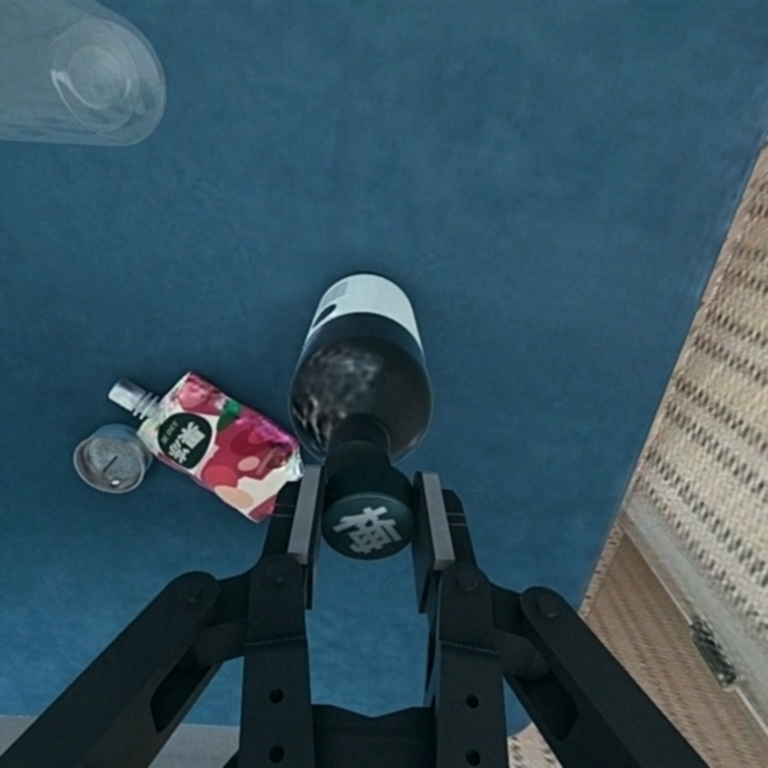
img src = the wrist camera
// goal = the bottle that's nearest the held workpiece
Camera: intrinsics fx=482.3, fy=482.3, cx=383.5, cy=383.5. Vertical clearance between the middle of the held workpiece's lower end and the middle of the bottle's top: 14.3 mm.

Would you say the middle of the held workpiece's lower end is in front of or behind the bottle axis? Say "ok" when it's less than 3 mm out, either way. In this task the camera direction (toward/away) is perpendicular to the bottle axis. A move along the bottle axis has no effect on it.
ok
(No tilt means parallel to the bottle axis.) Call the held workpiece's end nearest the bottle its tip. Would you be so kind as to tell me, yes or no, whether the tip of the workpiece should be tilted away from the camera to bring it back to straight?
Yes
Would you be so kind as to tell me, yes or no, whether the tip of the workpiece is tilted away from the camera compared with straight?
No
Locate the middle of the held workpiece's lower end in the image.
(368, 495)
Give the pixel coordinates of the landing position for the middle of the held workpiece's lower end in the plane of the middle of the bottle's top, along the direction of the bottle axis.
(369, 470)
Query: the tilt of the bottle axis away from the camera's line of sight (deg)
34.9 deg
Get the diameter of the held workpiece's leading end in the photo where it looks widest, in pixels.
90 px
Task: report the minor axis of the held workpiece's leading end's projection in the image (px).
66 px
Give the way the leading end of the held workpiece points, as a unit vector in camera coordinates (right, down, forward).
[-0.03, -0.52, 0.86]
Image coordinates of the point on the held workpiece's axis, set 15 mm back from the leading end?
(368, 530)
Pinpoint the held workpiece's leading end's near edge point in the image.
(370, 460)
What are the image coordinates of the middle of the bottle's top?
(357, 469)
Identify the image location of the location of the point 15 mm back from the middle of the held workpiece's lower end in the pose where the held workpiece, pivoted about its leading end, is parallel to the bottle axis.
(368, 526)
